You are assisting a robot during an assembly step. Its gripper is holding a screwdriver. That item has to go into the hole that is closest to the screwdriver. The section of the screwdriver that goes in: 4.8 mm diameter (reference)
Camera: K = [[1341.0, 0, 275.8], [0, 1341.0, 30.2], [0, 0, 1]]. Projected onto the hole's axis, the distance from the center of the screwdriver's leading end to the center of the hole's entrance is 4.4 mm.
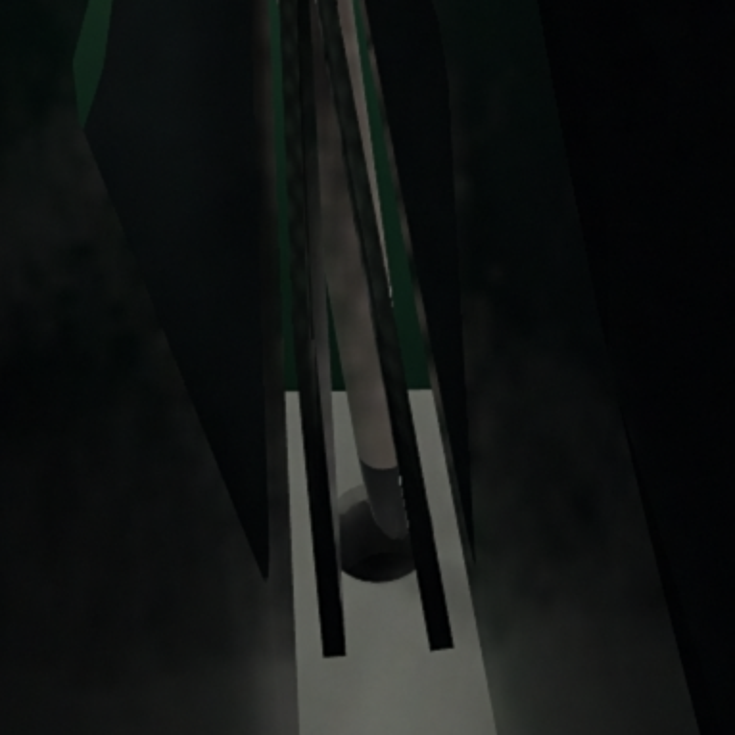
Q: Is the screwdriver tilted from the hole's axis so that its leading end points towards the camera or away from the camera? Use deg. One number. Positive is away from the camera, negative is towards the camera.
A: -1

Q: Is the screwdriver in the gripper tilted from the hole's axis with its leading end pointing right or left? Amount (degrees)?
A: right, 1°

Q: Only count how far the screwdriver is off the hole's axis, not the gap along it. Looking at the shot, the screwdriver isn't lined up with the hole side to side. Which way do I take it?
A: Left

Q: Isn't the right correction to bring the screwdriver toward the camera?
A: No

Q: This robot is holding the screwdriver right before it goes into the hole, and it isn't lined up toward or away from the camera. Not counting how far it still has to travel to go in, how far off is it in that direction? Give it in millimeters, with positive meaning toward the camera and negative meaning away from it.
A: +3.4 mm
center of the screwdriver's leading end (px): (397,534)
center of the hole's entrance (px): (378,530)
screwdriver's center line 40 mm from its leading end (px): (352,234)
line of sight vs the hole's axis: 31°
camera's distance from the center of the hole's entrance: 13.9 cm
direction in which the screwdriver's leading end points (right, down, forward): [0.14, 0.79, 0.60]
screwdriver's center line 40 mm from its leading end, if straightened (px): (358,240)
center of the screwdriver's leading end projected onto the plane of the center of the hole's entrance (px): (400,560)
